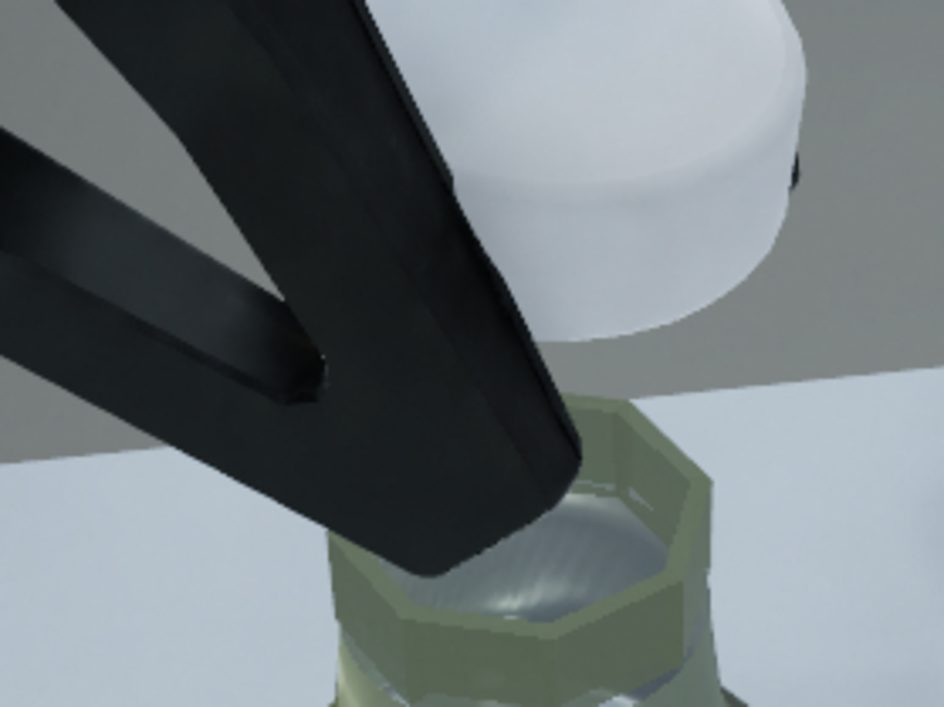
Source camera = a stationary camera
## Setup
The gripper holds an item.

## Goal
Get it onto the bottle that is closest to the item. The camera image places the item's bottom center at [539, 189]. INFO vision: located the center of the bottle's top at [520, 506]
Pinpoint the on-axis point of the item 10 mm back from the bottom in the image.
[550, 58]
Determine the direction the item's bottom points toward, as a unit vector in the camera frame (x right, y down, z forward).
[-0.03, 0.65, 0.76]
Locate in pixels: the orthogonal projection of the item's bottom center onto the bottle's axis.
[510, 261]
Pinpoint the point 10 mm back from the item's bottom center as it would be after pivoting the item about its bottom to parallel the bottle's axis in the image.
[534, 54]
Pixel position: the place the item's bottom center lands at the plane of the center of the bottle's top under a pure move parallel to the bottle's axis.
[547, 433]
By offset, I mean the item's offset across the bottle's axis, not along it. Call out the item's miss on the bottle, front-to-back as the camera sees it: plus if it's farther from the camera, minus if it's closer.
+7.4 mm
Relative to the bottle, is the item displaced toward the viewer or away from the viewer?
Away from the viewer
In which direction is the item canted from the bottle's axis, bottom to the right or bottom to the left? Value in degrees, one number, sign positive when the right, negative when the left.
-5
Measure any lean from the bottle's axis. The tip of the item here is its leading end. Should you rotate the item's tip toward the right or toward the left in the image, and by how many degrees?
Toward the right, 5°
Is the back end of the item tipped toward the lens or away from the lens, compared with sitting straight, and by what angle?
Toward the lens, 3°
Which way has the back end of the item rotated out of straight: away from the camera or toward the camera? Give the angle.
Toward the camera, 3°
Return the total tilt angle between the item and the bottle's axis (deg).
6
